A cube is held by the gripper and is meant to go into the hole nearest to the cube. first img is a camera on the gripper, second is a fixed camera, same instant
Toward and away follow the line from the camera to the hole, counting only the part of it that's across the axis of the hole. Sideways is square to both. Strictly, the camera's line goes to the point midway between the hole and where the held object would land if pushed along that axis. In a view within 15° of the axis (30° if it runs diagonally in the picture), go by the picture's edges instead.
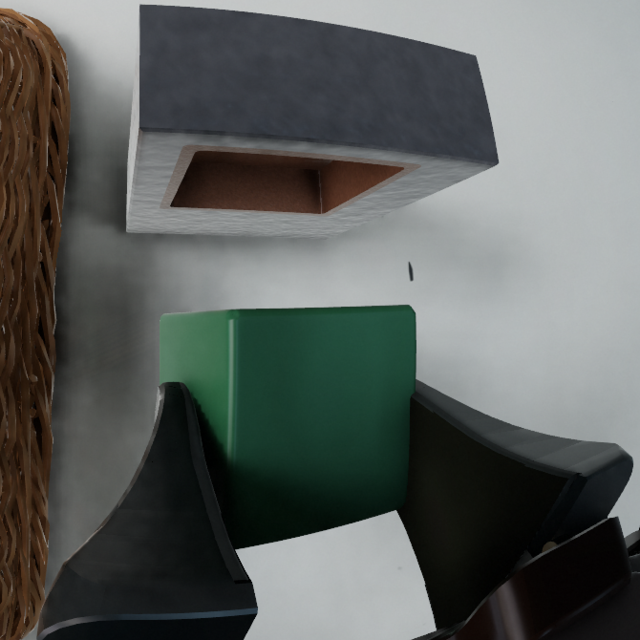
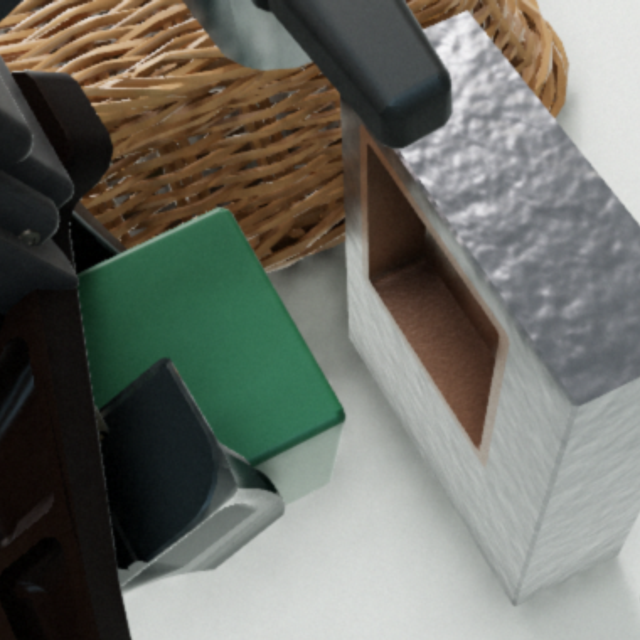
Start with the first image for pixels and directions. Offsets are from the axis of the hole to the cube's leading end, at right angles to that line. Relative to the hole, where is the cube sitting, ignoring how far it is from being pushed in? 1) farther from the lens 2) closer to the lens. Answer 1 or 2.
2
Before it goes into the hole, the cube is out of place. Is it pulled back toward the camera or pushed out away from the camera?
Pulled back
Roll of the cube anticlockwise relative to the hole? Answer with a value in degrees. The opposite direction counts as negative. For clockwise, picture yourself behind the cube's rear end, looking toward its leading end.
-11
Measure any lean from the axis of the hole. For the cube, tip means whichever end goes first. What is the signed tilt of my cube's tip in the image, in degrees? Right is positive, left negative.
-2°
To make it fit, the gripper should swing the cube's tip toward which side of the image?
Right
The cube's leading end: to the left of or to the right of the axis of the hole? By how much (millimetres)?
right, 0.5 mm
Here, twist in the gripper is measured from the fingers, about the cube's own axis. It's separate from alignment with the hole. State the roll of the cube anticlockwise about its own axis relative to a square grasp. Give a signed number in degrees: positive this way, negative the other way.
-9
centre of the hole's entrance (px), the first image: (274, 188)
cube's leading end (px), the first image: (278, 310)
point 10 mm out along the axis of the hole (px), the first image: (276, 225)
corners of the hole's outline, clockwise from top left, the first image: (196, 150), (407, 167), (323, 214), (169, 207)
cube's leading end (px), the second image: (283, 350)
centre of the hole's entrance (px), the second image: (425, 303)
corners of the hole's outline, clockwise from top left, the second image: (366, 140), (500, 334), (479, 453), (368, 279)
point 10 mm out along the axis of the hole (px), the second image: (383, 322)
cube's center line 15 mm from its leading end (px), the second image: (219, 382)
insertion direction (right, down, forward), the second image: [0.90, -0.41, 0.12]
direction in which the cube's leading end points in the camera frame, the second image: [0.89, -0.44, 0.13]
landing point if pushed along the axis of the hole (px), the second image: (423, 286)
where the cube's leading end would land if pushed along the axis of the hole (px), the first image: (276, 183)
